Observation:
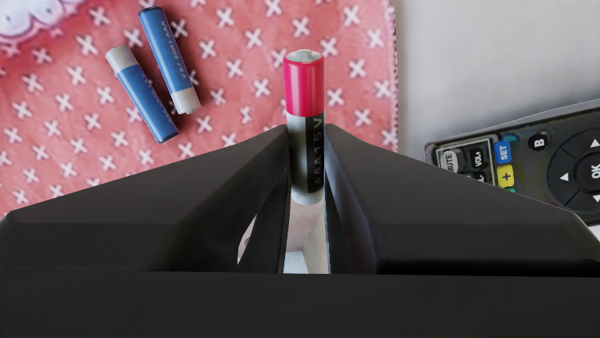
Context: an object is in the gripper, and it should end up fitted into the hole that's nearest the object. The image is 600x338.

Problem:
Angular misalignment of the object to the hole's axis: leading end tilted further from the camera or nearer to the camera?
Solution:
Further

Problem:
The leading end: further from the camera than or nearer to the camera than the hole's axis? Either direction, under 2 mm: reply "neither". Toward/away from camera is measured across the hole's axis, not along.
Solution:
neither

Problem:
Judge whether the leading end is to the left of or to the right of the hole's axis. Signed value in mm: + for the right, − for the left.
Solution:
17.5

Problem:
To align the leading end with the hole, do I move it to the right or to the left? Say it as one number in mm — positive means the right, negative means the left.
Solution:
-17.5

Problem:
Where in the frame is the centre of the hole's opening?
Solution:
[261, 237]

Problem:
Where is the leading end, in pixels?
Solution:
[308, 195]

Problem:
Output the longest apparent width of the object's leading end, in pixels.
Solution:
33 px

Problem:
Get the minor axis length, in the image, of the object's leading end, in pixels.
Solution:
21 px

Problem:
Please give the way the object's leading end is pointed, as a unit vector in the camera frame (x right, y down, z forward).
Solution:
[0.04, 0.82, 0.58]

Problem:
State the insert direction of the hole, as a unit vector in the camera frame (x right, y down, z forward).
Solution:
[0.26, 0.93, 0.25]

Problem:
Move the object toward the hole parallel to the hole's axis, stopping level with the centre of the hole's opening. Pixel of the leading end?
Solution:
[315, 220]

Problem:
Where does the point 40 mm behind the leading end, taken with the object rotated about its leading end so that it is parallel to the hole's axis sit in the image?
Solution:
[272, 65]
